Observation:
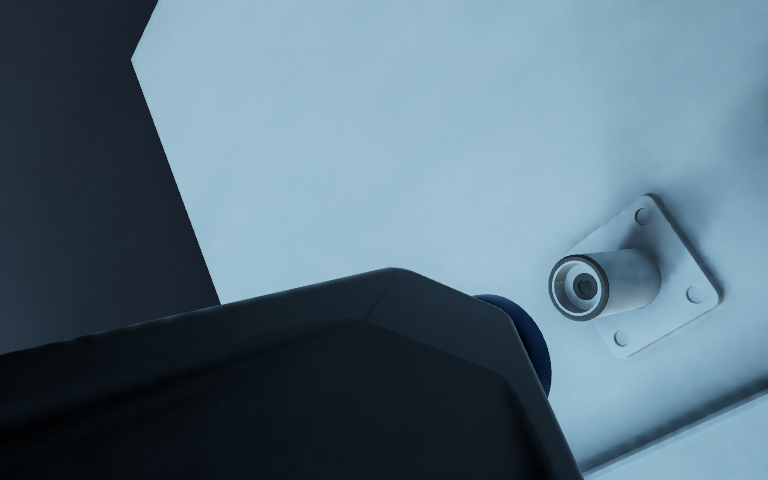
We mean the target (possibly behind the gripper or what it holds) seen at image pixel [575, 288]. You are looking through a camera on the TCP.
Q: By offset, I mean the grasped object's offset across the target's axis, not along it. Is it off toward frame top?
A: No
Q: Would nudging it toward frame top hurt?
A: No
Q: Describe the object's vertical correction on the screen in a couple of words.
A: Move it up
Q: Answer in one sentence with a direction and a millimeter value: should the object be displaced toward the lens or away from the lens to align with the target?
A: It should be displaced 1.8 mm away from the lens.
